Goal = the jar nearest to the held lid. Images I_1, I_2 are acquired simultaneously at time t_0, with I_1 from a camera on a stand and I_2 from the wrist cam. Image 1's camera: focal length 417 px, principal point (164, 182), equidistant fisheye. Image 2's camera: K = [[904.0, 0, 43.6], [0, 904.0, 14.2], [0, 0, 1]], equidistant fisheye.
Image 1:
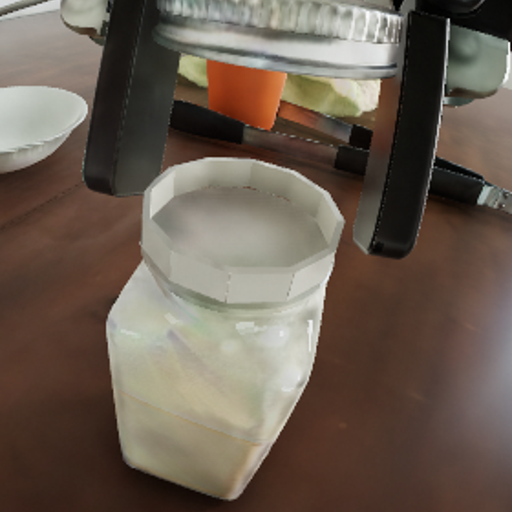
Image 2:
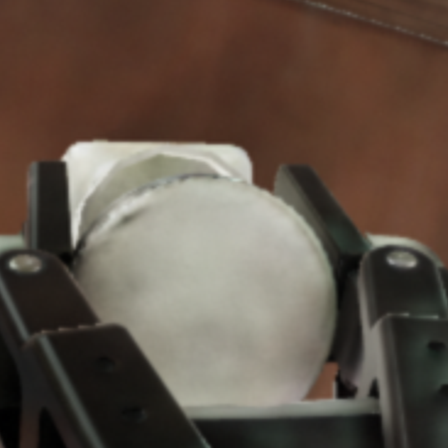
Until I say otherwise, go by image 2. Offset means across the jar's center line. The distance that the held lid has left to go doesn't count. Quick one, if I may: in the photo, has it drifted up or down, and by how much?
Down, 10 mm

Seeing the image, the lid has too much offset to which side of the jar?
The left

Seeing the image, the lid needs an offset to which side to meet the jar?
The right
